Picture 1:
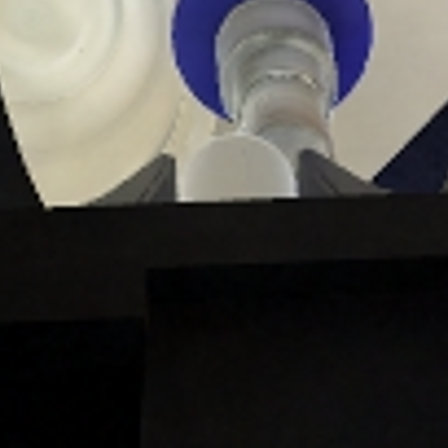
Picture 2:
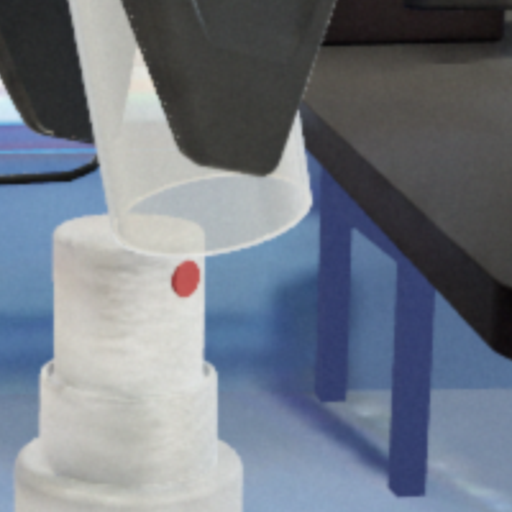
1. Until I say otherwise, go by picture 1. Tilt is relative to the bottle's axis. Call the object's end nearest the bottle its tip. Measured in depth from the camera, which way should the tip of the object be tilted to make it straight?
Toward the camera
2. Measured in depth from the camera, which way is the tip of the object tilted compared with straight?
Away from the camera
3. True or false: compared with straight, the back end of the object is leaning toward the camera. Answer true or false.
true
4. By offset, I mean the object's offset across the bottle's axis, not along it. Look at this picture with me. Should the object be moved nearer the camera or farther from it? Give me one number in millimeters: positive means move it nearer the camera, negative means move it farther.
+1.8 mm
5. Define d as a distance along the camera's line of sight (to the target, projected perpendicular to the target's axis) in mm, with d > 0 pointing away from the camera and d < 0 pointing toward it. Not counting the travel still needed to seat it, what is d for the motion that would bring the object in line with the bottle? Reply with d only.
-1.8
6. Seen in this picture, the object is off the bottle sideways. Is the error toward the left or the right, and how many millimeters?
Toward the left, 10.6 mm
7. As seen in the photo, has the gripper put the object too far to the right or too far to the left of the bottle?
It has put it too far to the left.
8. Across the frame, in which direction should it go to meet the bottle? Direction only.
right
